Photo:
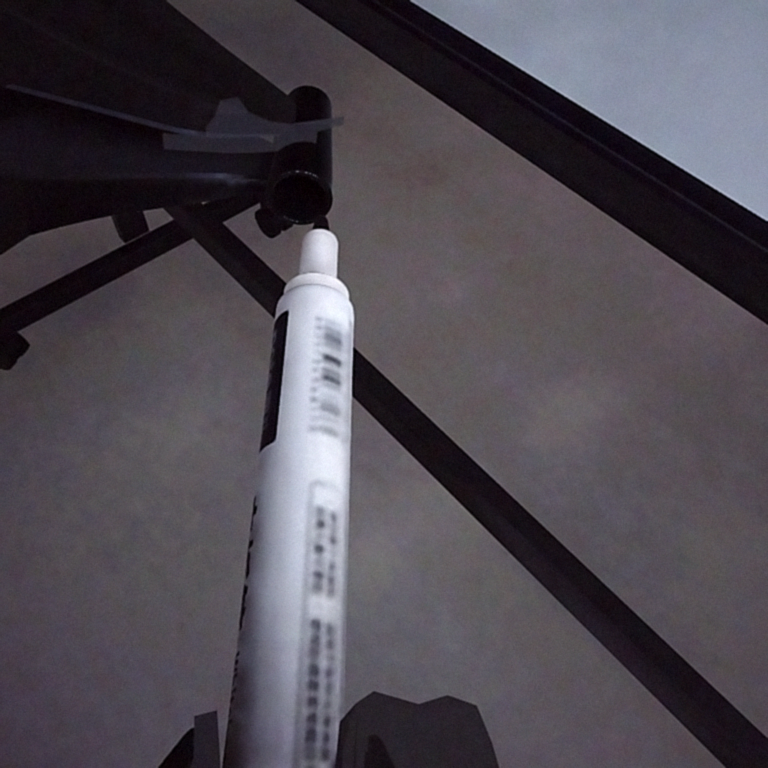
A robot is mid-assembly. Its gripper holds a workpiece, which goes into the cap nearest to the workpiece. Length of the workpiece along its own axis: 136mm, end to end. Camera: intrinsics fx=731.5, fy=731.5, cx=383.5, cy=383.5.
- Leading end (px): [321, 216]
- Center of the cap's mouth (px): [299, 199]
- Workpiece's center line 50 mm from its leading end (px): [308, 410]
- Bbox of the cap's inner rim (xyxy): [271, 175, 326, 220]
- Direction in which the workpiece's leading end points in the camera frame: [0.00, -0.81, 0.58]
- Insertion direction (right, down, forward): [-0.01, -0.78, 0.63]
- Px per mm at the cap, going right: 4.7
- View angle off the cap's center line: 37°
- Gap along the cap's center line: 3.0 mm
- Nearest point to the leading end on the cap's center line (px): [298, 207]
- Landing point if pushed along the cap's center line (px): [322, 207]
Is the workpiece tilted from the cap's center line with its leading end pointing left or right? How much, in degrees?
0°
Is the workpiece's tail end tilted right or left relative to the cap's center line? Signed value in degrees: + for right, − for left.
0
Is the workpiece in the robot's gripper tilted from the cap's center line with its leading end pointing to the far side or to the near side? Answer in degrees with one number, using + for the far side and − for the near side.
-3
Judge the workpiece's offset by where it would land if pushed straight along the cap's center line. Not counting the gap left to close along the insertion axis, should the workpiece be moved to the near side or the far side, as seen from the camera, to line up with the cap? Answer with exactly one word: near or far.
near
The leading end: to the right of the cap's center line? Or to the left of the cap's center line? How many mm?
Right, 5.1 mm
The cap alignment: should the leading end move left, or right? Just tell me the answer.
Left
